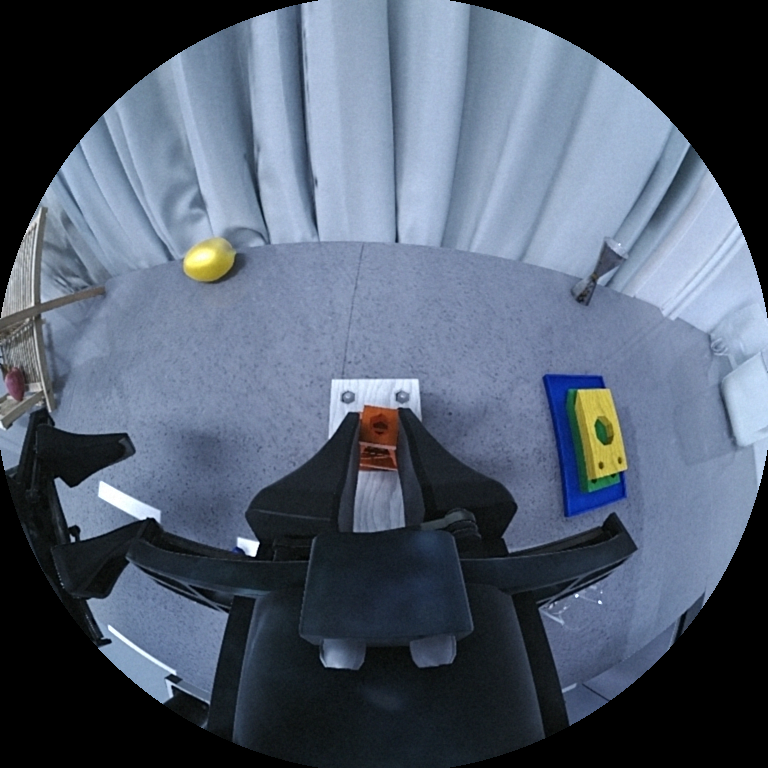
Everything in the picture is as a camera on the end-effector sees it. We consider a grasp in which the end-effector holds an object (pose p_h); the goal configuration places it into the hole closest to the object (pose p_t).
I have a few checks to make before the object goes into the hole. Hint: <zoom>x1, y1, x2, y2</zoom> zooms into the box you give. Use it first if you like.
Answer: <zoom>330, 390, 450, 510</zoom>
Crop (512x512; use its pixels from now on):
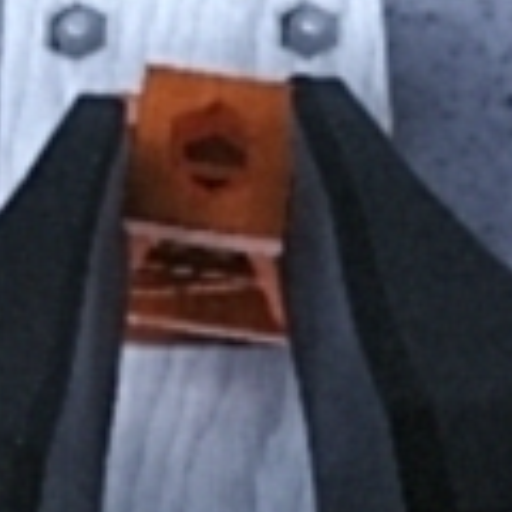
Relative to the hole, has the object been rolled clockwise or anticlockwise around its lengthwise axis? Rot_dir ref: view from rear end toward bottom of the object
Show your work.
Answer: Across its bottom, its midline runs from [101, 208] to [317, 239]
Matched to the hole, that would run from [100, 224] to [318, 223]
So it's rolled about 9° clockwise
=> Clockwise
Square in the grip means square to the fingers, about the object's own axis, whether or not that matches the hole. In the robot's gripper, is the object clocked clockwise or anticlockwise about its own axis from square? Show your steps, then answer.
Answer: Across its bottom, its midline runs from [101, 208] to [317, 239]
Square in the fingers, that would run from [100, 224] to [318, 222]
So it's rolled about 9° clockwise
=> Clockwise
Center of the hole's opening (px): [194, 229]
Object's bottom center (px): [209, 224]
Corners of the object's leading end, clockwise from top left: [120, 105], [330, 136], [304, 347], [83, 314]
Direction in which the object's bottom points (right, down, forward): [-0.03, 0.40, 0.92]
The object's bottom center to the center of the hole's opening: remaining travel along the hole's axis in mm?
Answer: Unclear from nearly end-on: roughly 0 to 6 mm. A side view would settle it.
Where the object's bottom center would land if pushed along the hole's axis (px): [209, 226]
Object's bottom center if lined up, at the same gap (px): [194, 227]
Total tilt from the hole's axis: 1 degree
